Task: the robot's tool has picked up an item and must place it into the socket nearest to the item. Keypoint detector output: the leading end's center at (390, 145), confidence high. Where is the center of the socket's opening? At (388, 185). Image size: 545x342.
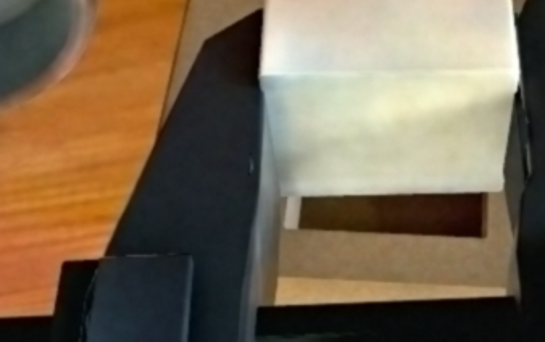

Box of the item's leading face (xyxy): [277, 96, 503, 198]
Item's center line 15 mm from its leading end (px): (389, 86)
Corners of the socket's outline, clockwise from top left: (296, 135), (488, 144), (487, 238), (283, 228)
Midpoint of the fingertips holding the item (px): (387, 34)
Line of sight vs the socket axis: 27°
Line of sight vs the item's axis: 30°
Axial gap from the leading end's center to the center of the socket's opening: 22.5 mm
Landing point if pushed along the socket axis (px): (390, 217)
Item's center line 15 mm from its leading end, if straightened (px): (389, 88)
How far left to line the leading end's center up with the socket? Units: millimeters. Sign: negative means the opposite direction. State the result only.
0.2
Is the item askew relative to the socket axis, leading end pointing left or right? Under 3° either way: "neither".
neither
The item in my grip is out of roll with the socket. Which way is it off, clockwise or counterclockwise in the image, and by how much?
Counterclockwise, by 5°.
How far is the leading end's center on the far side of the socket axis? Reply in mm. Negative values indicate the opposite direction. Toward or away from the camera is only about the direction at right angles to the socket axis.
-5.6
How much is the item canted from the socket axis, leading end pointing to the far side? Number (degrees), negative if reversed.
-1
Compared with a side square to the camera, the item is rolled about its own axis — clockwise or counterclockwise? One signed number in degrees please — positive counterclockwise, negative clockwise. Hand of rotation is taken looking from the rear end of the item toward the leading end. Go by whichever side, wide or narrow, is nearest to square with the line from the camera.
0
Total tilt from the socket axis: 1°
